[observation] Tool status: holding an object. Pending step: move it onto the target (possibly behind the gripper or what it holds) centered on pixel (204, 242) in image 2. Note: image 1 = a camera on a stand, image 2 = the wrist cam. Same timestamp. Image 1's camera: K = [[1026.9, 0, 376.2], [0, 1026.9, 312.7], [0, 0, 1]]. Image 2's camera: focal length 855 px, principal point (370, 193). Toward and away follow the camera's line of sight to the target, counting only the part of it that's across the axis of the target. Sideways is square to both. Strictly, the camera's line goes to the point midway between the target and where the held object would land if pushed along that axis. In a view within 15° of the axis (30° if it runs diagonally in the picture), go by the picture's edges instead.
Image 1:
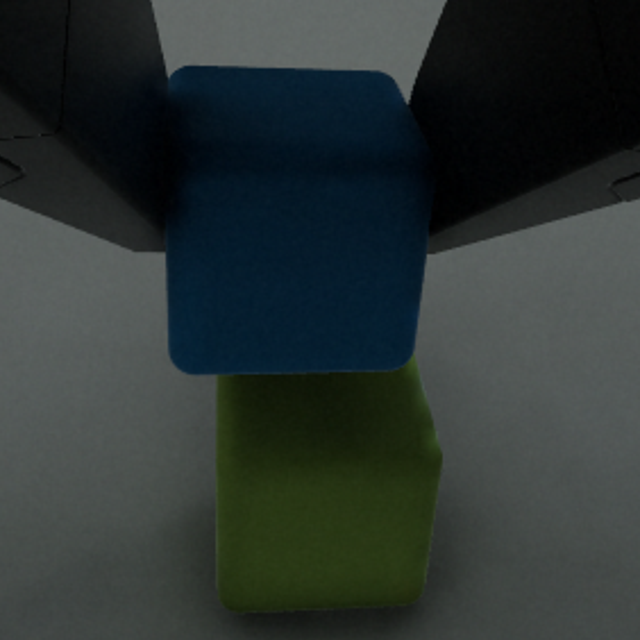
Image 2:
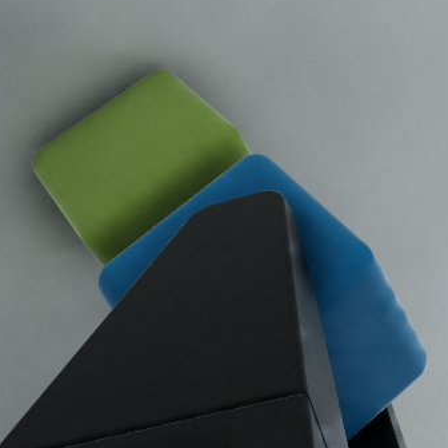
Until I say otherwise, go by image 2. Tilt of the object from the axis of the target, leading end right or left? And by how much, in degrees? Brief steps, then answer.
Leading end at (218, 264)
10 mm back along its center line: (254, 306)
If it were straight, that would be at (254, 305)
The difference has a component of 0.6 px left
At about 8.17 px/mm, that's 0.6 / 8.17 = 0.1 mm
Its rear end leans asin(0.1 / 10) = 1° that way, so its leading end points right
Answer: Right, 1°
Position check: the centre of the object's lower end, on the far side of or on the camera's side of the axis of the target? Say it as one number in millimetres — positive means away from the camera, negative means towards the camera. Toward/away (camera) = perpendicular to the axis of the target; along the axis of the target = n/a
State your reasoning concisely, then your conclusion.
Image 2: leading end at (218, 264), target at (204, 242)
Image 1: leading end at (284, 318), target at (325, 389)
Let g be the gap along the axis, d the offset away from image 2's camera, and s the offset to the right in image 2
s ≈ -0.6 mm
In image 2 it looks 3.4 mm out along the axis: 0.66 g + 0.75 d = 3.4
In image 1 it looks -5.2 mm across the axis (right is positive): 0.98 d - 0.2 s = -5.2
Solving: g = 11.3 mm, d = -5.4 mm
Answer: -5.4
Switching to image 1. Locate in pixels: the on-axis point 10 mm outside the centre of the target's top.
(329, 321)
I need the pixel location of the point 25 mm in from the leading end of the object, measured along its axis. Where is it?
(294, 116)
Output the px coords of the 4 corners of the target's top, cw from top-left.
(221, 334), (410, 333), (443, 451), (221, 456)
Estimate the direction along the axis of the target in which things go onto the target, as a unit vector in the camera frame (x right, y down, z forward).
[-0.08, 0.85, 0.53]
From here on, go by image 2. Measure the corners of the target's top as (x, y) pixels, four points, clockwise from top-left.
(86, 241), (237, 130), (301, 243), (174, 344)
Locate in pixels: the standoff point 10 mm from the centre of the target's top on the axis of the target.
(236, 278)
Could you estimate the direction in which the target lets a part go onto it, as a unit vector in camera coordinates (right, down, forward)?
[-0.58, -0.46, 0.68]
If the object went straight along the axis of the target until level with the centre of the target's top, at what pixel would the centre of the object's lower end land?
(182, 223)
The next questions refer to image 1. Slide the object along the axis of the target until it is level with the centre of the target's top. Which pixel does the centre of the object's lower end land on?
(282, 394)
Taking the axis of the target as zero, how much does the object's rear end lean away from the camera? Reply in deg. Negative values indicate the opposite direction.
0
